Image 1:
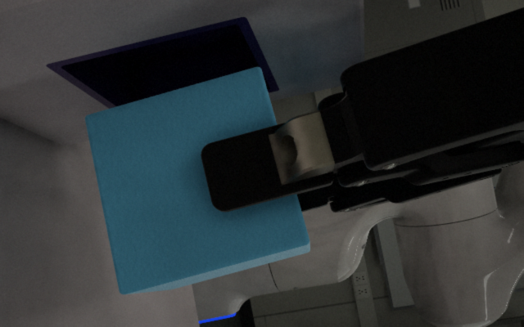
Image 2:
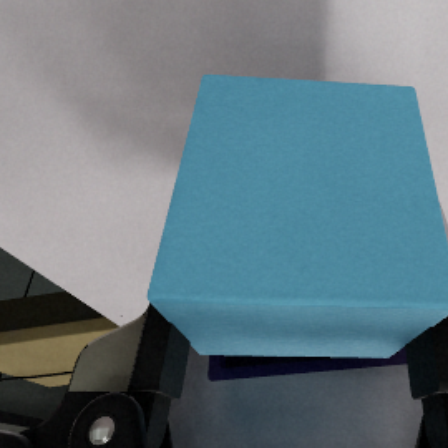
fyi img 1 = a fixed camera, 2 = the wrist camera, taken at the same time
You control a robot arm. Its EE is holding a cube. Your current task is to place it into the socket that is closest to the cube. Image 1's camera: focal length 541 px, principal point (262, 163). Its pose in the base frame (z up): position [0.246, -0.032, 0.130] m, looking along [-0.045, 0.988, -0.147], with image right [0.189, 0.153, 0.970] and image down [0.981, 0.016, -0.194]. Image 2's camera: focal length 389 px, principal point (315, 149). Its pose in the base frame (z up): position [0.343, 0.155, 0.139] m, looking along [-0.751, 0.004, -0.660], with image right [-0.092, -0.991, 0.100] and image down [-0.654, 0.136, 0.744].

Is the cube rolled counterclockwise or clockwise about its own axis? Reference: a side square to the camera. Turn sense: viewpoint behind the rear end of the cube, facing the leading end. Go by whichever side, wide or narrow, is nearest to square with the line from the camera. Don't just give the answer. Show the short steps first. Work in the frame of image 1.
Across its leading end, its midline runs from (115, 137) to (267, 94)
Square to the camera, that would run from (111, 134) to (267, 98)
So it's rolled about 8° counterclockwise
=> counterclockwise
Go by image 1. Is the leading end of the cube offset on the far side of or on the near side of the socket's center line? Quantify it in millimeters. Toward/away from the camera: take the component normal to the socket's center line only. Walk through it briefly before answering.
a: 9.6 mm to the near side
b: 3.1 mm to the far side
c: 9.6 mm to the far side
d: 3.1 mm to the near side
Image 1: leading end at (190, 115), socket at (177, 79)
Image 2: leading end at (298, 261), socket at (305, 272)
Let g be the gap along the axis, d the offset away from image 1's camera, and s the offset to the right in image 1
s ≈ 3.1 mm
In image 1 it looks 14.2 mm out along the axis: 0.91 g + 0.4 d = 14.2
In image 2 it looks -3.1 mm across the axis (right is positive): -1.0 d - 0.01 s = -3.1
Solving: g = 14.3 mm, d = 3.1 mm
=> b
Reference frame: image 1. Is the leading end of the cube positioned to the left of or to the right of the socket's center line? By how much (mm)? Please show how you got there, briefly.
Leading end at (190, 115), socket at (177, 79)
Gap along the axis ≈ 14.1 mm
Pushed straight in, it lands at (186, 81)
Its miss has a component of 8.2 px right
Scale that way ≈ 2.62 px/mm
Offset = 8.2 / 2.62 = 3.1 mm
=> right, 3.1 mm
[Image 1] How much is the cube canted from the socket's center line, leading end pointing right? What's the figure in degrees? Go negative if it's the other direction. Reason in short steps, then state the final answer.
Leading end at (190, 115)
50 mm back along its center line: (222, 243)
If it were straight, that would be at (208, 246)
The difference has a component of 14.4 px right
At about 2.79 px/mm, that's 14.4 / 2.79 = 5.2 mm
Its rear end leans asin(5.2 / 50) = 6° that way, so its leading end points left
=> -6
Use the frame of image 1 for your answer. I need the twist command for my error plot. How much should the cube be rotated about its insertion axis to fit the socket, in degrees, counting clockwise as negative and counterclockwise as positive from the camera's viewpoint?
5°
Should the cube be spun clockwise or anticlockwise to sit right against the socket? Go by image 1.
anticlockwise
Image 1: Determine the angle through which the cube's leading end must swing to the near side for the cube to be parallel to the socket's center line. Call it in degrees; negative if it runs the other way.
-1
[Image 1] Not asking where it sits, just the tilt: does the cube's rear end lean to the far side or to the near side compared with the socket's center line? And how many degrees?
far side, 1°
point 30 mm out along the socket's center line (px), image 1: (187, 154)
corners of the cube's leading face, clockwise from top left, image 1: (82, 114), (260, 64), (273, 116), (139, 154)
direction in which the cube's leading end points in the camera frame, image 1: [-0.26, -0.94, 0.22]
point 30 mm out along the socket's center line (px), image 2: (313, 233)
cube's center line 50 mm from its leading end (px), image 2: (306, 190)
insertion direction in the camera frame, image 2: [-0.11, 0.67, 0.74]
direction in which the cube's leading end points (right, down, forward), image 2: [-0.08, 0.59, 0.80]
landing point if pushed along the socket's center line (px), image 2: (295, 278)
